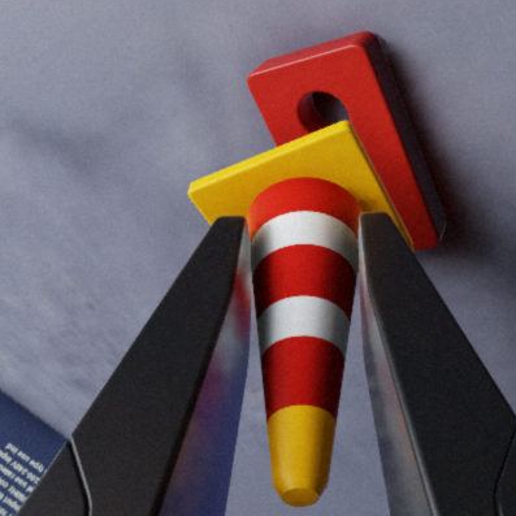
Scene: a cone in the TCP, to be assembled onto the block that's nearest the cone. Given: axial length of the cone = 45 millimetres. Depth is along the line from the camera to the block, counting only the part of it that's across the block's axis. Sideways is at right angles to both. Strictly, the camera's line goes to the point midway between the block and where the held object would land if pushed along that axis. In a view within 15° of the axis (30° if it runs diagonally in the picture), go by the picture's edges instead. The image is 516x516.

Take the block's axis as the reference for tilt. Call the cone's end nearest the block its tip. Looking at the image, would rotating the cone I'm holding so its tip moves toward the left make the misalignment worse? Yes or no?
Yes
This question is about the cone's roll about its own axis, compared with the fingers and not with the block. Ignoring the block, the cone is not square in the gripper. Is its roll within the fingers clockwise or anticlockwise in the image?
Anticlockwise
